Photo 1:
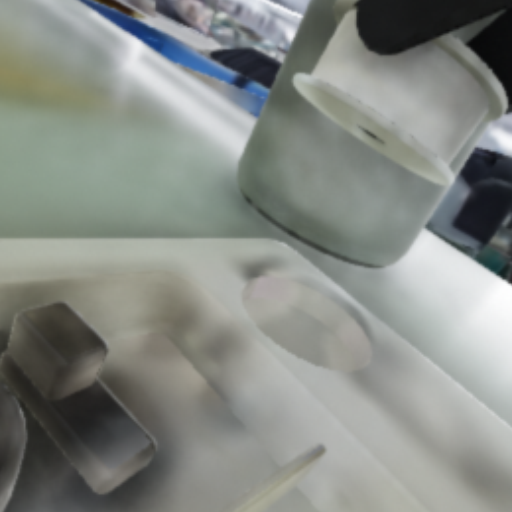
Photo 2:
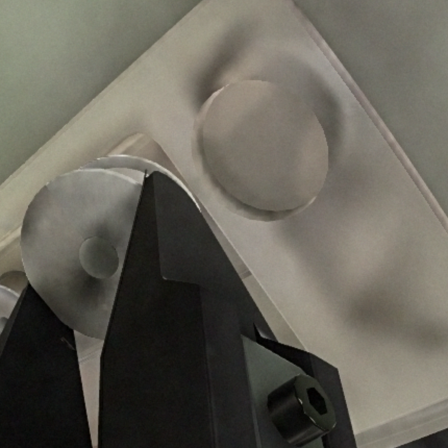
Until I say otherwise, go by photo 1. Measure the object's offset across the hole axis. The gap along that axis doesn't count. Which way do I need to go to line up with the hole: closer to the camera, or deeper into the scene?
Deeper into the scene.
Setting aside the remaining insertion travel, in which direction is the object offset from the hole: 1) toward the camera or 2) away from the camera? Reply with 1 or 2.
1
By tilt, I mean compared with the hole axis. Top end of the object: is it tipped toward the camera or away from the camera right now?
away
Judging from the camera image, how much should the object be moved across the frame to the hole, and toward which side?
6.1 mm toward the right
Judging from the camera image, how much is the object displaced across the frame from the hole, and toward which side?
6.1 mm toward the left
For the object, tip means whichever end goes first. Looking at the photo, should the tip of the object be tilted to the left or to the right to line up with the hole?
To the right.
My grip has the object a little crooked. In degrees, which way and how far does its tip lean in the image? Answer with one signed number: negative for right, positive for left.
4°
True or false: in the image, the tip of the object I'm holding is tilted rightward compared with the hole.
False
